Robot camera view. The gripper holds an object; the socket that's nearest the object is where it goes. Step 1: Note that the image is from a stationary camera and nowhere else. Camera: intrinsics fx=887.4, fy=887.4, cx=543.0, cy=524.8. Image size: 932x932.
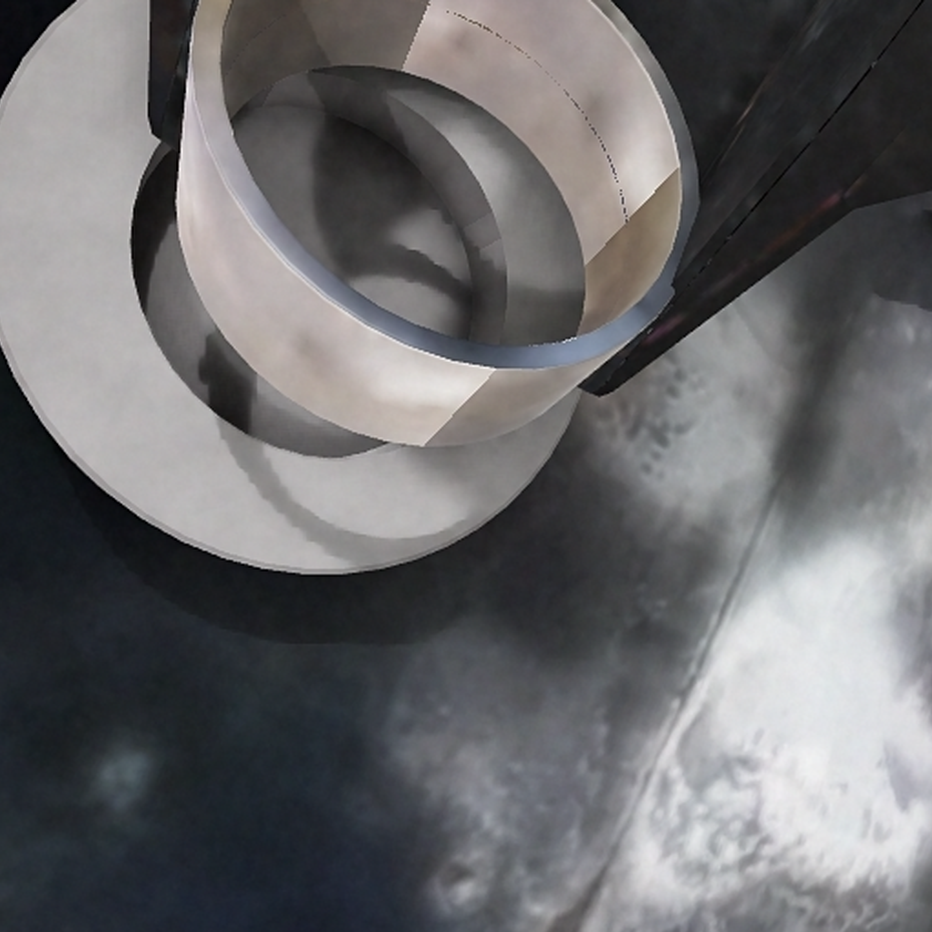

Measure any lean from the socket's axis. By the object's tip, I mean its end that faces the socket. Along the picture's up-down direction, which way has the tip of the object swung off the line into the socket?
Downward
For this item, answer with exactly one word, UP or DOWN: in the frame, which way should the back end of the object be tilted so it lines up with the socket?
DOWN
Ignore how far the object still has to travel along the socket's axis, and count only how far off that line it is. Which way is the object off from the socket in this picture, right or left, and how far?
Right, 1.5 mm
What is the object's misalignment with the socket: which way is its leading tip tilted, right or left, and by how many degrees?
Right, 2 degrees
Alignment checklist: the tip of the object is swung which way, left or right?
right
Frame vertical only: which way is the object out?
Toward the bottom
